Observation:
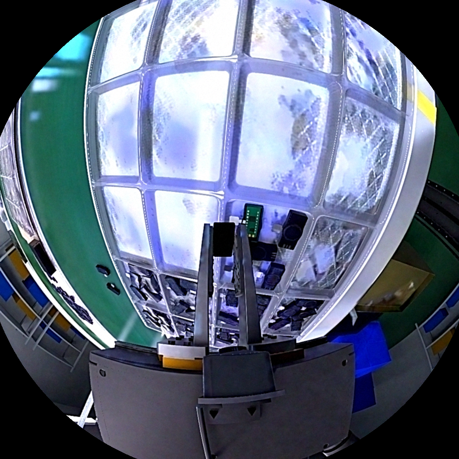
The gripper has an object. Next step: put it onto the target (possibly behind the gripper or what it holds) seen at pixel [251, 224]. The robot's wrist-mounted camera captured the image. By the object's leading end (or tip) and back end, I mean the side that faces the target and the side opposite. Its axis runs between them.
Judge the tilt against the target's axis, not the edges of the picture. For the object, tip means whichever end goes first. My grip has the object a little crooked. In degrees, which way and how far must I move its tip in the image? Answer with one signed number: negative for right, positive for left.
-14°
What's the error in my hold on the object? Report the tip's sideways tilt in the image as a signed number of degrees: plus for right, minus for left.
-14°
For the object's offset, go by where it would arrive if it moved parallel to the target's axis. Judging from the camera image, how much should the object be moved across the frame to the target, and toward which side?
18.8 mm toward the right
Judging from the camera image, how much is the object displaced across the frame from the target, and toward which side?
18.8 mm toward the left
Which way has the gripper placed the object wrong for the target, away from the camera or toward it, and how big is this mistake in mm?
Away from the camera, 8.6 mm.
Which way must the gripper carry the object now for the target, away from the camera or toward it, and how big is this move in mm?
Toward the camera, 8.6 mm.
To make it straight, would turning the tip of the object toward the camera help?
No
